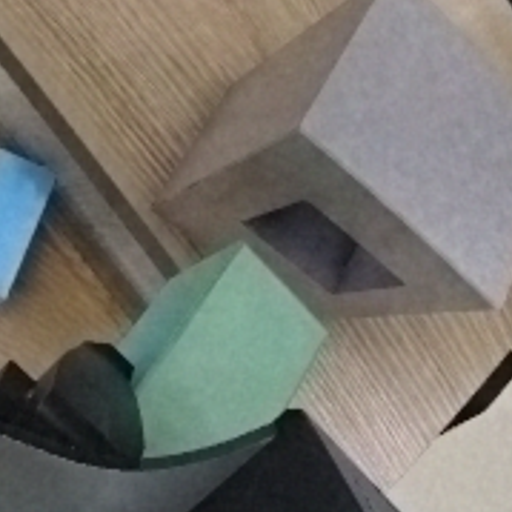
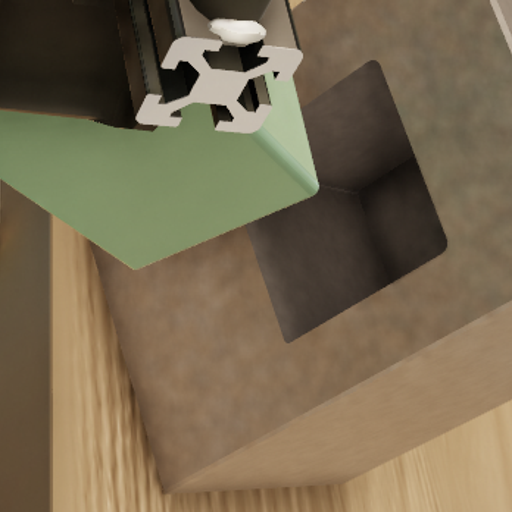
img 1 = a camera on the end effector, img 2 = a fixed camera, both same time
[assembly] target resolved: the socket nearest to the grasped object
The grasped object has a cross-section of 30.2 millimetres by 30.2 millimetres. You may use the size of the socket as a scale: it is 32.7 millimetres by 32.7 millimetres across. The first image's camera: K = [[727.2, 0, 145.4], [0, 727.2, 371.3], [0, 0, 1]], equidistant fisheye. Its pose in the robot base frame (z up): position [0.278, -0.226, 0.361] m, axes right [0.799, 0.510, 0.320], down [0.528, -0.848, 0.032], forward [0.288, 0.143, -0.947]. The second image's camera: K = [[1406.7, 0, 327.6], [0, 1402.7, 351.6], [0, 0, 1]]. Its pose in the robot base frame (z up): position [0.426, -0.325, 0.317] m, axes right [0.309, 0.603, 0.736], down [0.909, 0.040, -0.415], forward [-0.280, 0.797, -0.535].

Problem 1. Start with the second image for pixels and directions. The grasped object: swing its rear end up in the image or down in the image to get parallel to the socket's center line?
Down

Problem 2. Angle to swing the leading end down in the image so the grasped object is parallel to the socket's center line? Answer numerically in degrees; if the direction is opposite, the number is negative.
-18

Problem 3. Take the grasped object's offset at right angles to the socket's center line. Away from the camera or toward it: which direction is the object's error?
Away from the camera.

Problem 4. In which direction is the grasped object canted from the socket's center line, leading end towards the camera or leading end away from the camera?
Away

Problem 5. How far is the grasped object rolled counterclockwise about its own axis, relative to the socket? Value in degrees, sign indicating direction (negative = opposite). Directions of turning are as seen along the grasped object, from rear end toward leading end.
-2

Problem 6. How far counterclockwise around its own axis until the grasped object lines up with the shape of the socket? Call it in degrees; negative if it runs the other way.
2

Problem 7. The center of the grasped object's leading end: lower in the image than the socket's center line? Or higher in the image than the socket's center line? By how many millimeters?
Higher, 4 mm

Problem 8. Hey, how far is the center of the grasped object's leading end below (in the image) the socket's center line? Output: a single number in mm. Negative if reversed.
-4
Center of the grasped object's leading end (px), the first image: (248, 302)
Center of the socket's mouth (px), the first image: (320, 251)
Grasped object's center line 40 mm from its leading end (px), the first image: (162, 433)
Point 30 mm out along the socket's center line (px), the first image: (262, 356)
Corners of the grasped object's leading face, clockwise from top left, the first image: (171, 276), (244, 235), (332, 331), (252, 358)
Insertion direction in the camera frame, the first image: [0.51, -0.85, 0.14]
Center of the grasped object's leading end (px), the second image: (209, 145)
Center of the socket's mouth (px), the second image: (330, 202)
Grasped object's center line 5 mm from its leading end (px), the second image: (192, 130)
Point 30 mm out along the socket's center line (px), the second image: (196, 175)
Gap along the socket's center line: 20 mm
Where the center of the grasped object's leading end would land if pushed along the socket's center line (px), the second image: (297, 166)
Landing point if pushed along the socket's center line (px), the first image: (288, 233)
